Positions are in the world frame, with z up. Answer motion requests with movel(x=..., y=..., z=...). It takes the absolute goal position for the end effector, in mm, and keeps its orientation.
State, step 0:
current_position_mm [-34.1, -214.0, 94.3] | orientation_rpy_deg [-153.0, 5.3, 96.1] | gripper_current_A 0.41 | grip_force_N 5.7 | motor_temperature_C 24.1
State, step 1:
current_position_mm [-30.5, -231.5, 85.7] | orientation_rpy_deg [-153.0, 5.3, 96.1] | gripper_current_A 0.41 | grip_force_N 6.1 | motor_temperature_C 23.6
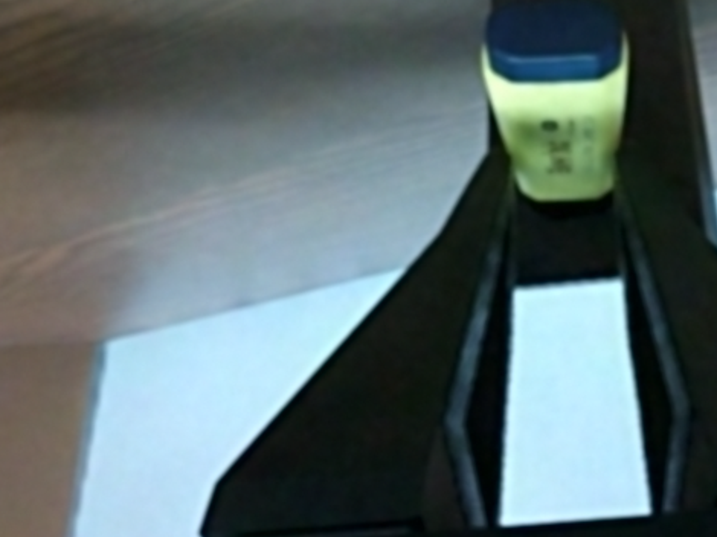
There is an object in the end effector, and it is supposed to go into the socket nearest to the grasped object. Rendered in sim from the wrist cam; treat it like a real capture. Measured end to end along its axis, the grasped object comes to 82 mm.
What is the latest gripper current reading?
0.41 A
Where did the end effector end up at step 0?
[-34.1, -214.0, 94.3]
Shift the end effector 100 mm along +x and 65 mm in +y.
movel(x=69.5, y=-166.5, z=85.7)
